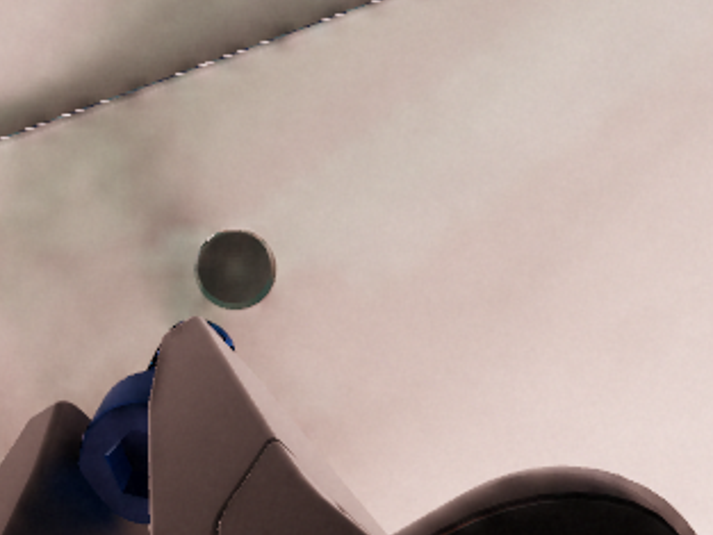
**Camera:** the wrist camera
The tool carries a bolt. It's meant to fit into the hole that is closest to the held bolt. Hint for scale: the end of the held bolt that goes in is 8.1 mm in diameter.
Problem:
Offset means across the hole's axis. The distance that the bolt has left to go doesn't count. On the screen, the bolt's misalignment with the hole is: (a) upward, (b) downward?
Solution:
(b) downward
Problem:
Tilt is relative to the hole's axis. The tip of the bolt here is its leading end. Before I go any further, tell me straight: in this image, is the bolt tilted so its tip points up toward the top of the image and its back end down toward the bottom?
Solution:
Yes
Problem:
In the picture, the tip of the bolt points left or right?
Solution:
right
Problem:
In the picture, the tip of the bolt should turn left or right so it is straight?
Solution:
left
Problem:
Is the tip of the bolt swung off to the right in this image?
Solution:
Yes.
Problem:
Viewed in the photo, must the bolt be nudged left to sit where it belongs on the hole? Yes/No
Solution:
No
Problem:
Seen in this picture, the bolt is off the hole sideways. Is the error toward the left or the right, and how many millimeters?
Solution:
Toward the left, 4.1 mm
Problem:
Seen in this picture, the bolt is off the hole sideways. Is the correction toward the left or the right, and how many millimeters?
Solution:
Toward the right, 4.1 mm
